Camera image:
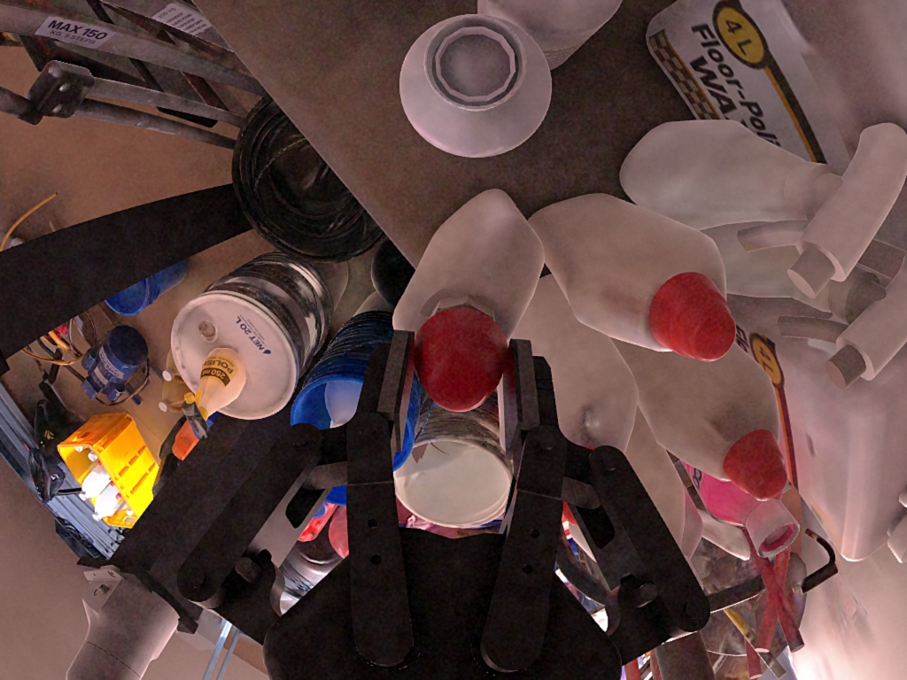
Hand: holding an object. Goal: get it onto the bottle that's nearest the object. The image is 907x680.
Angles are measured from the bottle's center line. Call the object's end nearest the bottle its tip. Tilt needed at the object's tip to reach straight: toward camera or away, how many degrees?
Toward, 6°
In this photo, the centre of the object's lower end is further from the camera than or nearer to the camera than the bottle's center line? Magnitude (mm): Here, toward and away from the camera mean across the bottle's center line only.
4 mm further
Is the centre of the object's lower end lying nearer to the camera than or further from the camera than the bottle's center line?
further
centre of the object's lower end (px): (460, 353)
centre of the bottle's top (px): (460, 338)
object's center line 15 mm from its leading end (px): (459, 368)
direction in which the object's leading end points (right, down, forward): [0.03, -0.31, 0.95]
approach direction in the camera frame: [0.05, -0.41, 0.91]
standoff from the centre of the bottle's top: 5 mm
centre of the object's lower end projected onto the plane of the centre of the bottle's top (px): (461, 348)
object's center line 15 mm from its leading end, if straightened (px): (458, 372)
